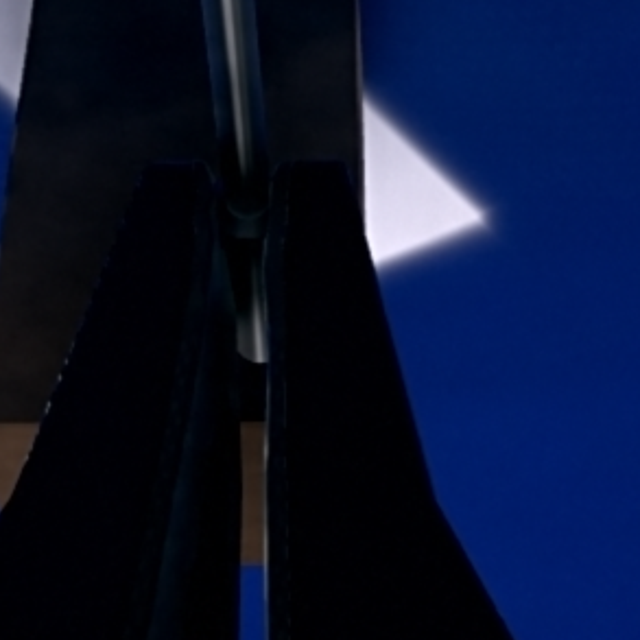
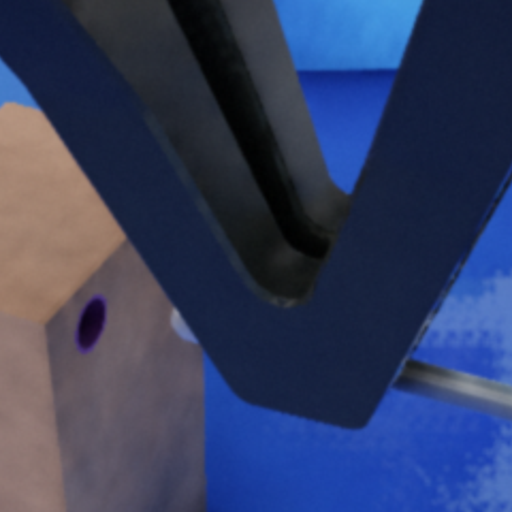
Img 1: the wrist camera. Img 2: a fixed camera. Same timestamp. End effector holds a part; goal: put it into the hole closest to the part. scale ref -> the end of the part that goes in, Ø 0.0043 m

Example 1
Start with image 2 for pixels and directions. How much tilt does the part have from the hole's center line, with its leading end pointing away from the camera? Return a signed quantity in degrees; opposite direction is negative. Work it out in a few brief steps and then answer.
If it were straight, the part would be seen about 68° from end-on
It's seen about 65° from end-on
Its rear end leans 68 - 65 = 3° toward the camera, so its leading end points away from the camera
=> 3
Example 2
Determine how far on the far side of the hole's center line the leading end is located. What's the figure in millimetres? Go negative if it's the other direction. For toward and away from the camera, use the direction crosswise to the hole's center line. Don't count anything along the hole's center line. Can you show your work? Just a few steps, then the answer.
Image 2: leading end at [176, 314], hole at [91, 323]
Image 1: leading end at [263, 348], hole at [266, 363]
Let g be the gap along the axis, d the offset away from image 2's camera, and s the offset downward in image 2
s ≈ -3.3 mm
In image 2 it looks 7.1 mm out along the axis: 0.91 g + 0.41 d + 0.01 s = 7.1
In image 1 it looks -0.1 mm across the axis (right is positive): -0.65 d + 0.76 s = -0.1
Solving: g = 9.5 mm, d = -3.7 mm
=> -3.7
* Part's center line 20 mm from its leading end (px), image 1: [247, 198]
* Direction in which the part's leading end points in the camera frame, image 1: [0.10, 0.66, 0.75]
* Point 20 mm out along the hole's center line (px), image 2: [279, 382]
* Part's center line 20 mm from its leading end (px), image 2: [371, 366]
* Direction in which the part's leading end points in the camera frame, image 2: [-0.95, -0.26, 0.18]
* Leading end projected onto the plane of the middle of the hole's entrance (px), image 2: [85, 286]
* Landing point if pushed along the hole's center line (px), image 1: [271, 415]
